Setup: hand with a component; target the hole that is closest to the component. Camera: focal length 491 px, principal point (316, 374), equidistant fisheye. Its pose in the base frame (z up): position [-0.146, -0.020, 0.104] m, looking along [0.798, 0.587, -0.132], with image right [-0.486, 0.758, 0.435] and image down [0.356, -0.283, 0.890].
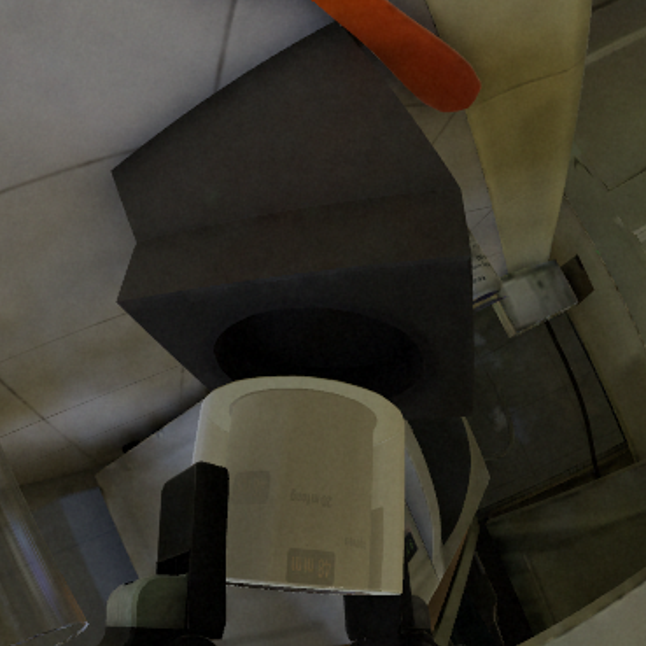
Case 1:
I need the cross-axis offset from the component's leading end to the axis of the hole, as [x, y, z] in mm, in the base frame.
[-8.8, -0.6, -0.4]

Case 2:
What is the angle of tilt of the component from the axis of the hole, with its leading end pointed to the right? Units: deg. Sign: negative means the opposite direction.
0

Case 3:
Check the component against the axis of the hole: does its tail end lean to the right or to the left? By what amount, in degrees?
0°

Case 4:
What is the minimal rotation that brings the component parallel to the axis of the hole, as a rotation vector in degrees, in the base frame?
[0, 0, 0]

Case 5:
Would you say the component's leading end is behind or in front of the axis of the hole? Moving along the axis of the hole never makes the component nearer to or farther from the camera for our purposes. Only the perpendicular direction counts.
Behind

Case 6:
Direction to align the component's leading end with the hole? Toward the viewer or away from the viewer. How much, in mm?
Toward, 8.2 mm
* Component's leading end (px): (302, 419)
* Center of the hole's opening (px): (318, 366)
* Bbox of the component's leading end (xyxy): [202, 374, 404, 451]
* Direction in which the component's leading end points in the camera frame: [0.06, -0.89, 0.45]
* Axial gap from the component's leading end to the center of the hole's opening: 13.4 mm
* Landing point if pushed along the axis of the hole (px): (306, 378)
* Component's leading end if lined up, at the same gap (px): (315, 410)
